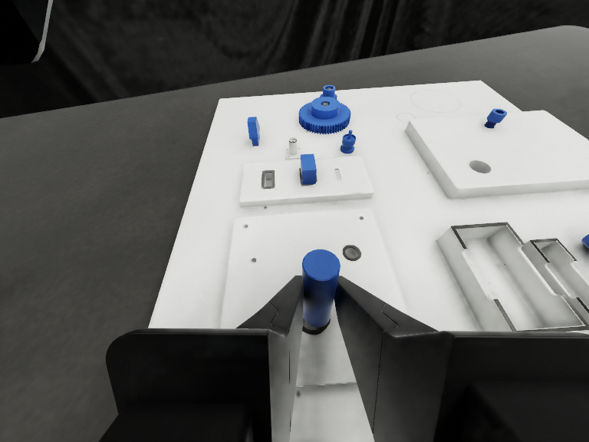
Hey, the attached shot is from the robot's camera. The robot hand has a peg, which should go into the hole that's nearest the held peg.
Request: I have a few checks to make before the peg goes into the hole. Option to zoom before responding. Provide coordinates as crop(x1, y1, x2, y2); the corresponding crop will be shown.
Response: crop(240, 260, 350, 370)
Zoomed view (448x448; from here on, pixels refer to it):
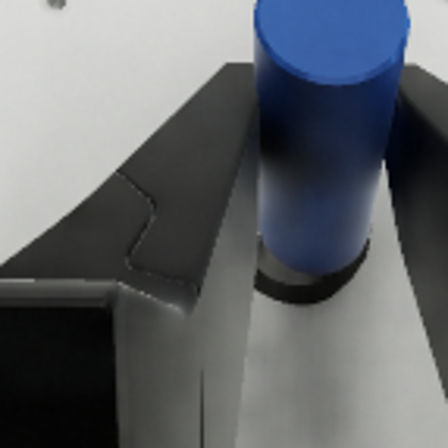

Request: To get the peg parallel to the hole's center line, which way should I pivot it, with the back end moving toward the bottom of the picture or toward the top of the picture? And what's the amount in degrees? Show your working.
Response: Leading end at [313, 216]
30 mm back along its center line: [322, 109]
If it were straight, that would be at [324, 160]
The difference has a component of 52.2 px toward the top of the picture
At about 8.69 px/mm, that's 52.2 / 8.69 = 6.0 mm
Its back end leans asin(6.0 / 30) = 12° that way, so its leading end points toward the bottom of the picture
Answer: 12 degrees down
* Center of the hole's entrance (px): [295, 219]
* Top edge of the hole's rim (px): [293, 158]
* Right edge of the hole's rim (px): [355, 219]
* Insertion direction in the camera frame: [0.04, 0.58, 0.82]
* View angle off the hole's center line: 12 degrees
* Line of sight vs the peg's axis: 23 degrees
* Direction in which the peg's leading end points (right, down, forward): [0.04, 0.73, 0.68]

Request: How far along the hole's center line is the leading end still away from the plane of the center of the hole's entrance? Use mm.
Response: Unclear from nearly end-on: probably 0 to 7 mm. A look from the side would help.
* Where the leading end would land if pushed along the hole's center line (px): [312, 220]
